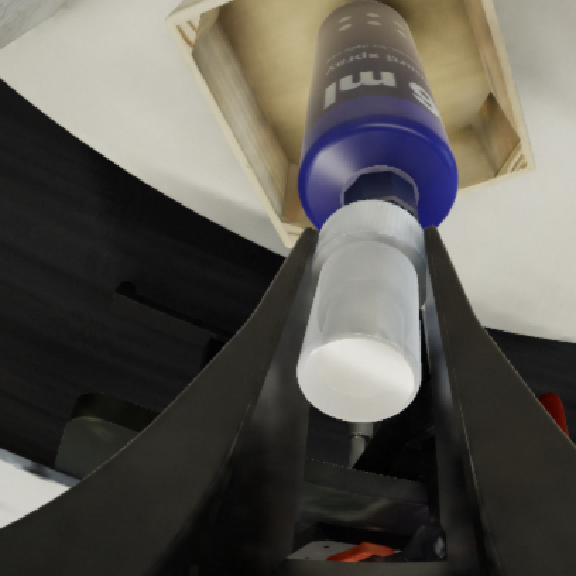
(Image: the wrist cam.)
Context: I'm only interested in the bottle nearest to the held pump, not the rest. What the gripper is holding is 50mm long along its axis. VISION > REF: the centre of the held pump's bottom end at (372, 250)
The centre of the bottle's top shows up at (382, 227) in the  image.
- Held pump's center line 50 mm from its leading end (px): (358, 380)
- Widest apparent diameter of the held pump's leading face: 111 px
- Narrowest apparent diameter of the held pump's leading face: 97 px
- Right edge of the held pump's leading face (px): (427, 247)
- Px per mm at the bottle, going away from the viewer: 2.8
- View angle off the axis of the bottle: 37°
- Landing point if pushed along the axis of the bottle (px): (369, 211)
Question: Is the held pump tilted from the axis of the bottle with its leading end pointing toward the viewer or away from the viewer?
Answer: Away
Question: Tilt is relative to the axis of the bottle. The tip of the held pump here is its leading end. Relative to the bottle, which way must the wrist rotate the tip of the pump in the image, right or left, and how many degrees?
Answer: Left, 4 degrees
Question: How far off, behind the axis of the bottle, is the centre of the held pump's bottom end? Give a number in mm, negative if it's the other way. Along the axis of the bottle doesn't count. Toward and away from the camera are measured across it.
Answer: -6.1
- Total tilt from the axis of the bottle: 14°
